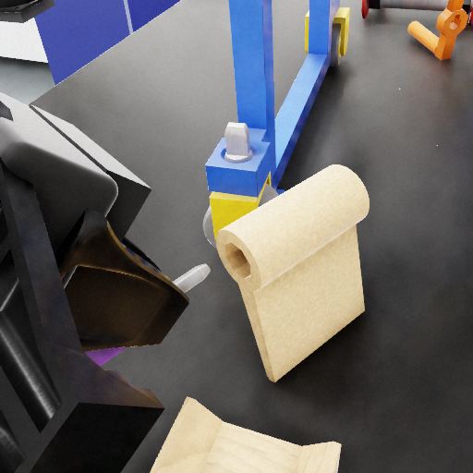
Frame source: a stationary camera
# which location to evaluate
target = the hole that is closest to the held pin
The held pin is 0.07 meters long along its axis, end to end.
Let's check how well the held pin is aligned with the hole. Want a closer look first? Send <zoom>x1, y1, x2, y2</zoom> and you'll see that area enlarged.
<zoom>150, 190, 270, 310</zoom>
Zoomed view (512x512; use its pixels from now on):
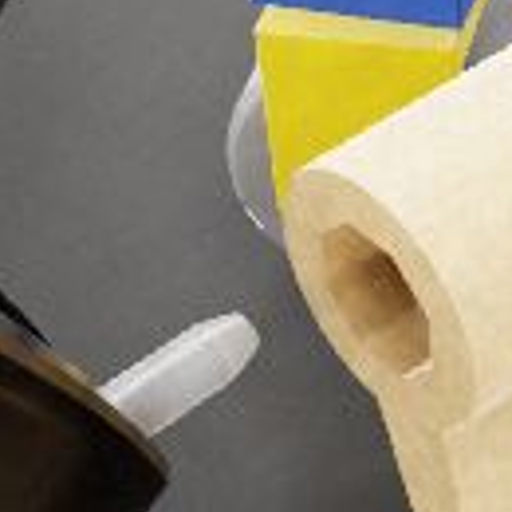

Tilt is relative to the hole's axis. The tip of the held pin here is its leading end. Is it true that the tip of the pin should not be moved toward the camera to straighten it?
Yes

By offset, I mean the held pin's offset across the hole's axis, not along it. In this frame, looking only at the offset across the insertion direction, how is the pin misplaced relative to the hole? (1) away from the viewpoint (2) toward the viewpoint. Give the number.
1

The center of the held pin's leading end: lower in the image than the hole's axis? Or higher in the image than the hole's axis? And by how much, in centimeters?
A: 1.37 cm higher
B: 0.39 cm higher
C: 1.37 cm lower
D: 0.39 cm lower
B

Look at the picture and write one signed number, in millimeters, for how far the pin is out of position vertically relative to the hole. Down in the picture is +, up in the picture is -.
-3.9 mm

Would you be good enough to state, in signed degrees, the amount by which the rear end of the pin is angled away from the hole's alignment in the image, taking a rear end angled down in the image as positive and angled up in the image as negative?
+2.5°

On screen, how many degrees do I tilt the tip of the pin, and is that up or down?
2.5°, down

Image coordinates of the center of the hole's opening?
x=375, y=301

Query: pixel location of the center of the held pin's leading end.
x=248, y=329

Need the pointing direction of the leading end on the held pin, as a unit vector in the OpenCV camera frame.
[0.77, -0.52, 0.37]

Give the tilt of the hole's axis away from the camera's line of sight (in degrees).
64.8

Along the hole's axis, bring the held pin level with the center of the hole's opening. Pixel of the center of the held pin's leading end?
x=324, y=281

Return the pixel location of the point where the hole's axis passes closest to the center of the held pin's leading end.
x=296, y=350

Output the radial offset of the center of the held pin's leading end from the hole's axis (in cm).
0.81
